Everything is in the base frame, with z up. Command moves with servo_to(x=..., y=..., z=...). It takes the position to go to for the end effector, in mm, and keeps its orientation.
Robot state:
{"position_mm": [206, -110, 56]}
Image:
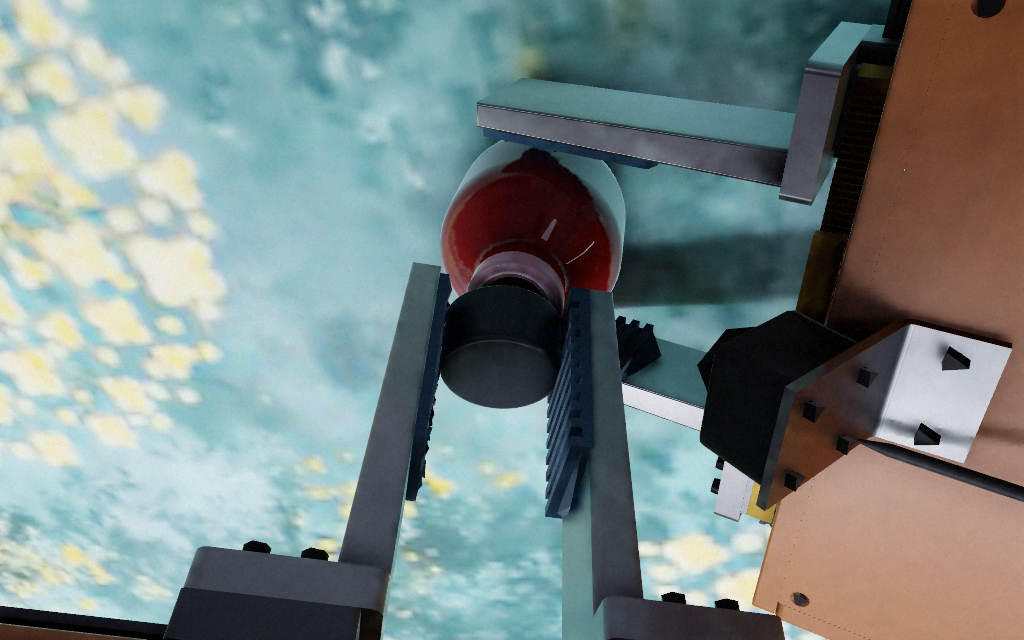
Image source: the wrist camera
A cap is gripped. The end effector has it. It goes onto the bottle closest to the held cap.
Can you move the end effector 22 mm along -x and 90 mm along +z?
servo_to(x=184, y=-110, z=146)

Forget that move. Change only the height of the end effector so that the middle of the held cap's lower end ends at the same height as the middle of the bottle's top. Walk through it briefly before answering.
Now at [206, -110, 56]
Move by [0, 0, -4]
x: 206 + 0 = 206
y: -110 + 0 = -110
z: 56 - 4 = 52
Final answer: servo_to(x=206, y=-110, z=52)
